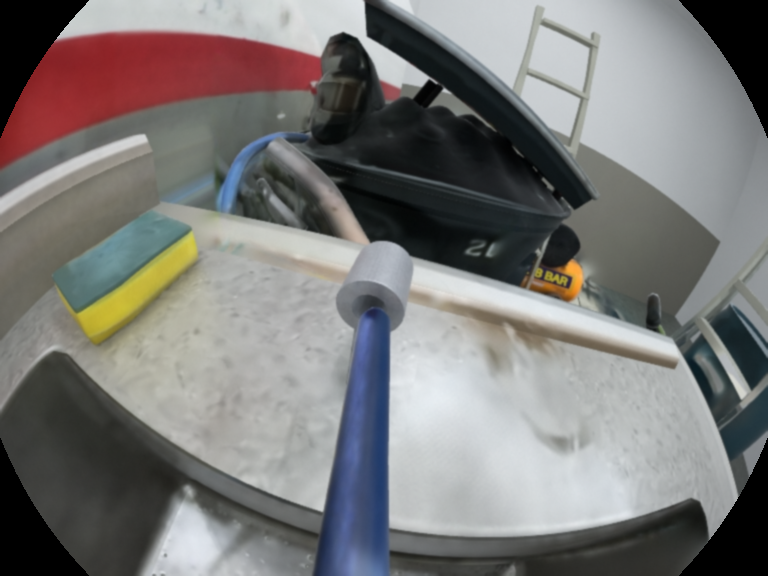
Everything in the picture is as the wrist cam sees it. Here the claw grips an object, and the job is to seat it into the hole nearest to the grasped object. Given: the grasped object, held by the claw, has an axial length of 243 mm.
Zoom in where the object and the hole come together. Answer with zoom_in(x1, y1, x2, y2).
zoom_in(270, 270, 430, 430)
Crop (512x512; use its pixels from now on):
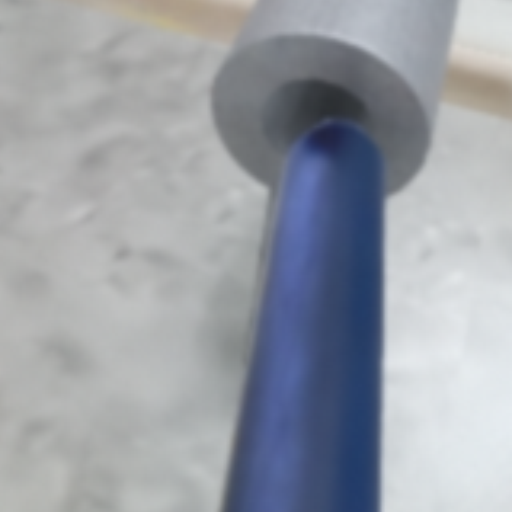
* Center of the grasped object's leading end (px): (338, 137)
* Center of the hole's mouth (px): (317, 127)
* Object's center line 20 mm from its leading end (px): (324, 285)
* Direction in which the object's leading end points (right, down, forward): [0.04, -0.56, 0.83]
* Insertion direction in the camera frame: [0.19, -0.57, 0.80]
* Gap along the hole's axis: 1 mm
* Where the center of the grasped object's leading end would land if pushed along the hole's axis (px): (340, 130)

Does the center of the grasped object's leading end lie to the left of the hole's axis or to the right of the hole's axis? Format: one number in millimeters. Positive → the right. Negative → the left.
2

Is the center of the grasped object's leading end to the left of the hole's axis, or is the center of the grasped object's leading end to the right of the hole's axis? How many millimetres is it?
Right, 2 mm

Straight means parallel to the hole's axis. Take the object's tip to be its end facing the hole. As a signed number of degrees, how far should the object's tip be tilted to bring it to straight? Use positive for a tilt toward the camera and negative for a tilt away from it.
+4°

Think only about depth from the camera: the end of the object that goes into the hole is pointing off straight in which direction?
Away from the camera

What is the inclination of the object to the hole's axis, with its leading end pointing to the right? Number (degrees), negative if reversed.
-8

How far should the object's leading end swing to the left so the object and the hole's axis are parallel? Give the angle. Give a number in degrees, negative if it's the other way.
-8
